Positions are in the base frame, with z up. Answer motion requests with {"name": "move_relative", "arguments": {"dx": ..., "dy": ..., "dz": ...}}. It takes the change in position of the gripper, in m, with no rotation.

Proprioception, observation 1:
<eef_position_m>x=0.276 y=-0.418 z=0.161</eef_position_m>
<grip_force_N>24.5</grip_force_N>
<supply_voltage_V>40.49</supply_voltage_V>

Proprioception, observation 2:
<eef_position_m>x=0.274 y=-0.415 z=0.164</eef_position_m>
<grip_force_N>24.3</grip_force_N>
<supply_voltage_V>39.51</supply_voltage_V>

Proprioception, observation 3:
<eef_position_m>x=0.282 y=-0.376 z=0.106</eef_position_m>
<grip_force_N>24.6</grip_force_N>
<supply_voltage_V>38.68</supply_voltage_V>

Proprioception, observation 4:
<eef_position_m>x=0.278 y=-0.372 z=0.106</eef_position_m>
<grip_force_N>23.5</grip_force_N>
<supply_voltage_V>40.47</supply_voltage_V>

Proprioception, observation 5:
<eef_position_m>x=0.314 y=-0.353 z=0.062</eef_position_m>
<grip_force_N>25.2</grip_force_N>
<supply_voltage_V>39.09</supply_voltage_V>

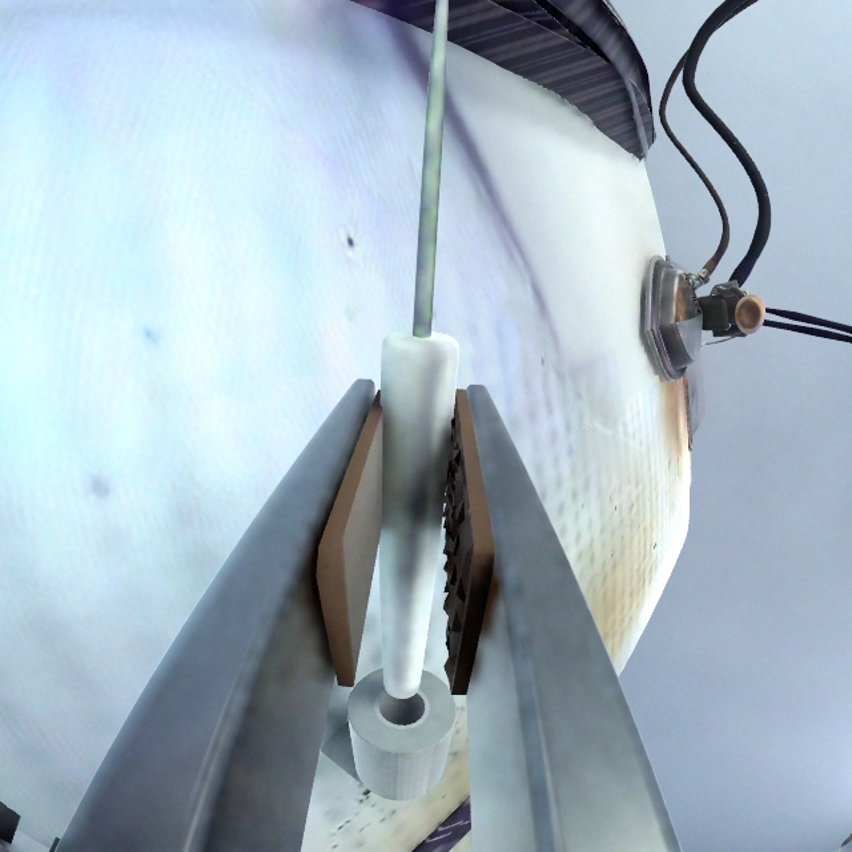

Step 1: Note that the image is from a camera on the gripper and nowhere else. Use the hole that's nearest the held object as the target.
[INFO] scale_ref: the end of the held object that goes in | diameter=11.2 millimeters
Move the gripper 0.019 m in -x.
{"name": "move_relative", "arguments": {"dx": -0.019, "dy": 0.000, "dz": 0.000}}
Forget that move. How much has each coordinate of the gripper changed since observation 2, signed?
x=0.040 y=0.062 z=-0.102
